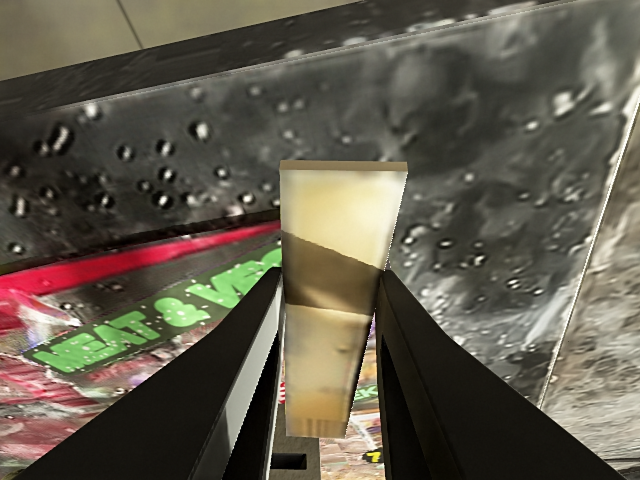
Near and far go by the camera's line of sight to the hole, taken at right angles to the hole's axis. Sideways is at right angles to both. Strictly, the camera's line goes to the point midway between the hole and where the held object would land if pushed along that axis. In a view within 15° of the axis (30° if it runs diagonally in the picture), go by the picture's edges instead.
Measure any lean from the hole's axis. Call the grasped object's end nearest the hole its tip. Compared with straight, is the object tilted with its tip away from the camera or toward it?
It's tilted with its tip away from the camera.
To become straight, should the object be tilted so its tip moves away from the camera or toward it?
It should be tilted so its tip moves toward the camera.
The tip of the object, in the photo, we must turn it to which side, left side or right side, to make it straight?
left
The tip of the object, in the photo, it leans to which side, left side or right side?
right
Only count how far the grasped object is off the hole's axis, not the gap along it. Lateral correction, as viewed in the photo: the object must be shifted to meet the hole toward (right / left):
Left
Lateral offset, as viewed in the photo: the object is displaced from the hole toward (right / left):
Right
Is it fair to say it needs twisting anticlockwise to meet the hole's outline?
Yes
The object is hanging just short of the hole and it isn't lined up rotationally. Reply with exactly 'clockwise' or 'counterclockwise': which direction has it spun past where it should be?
clockwise
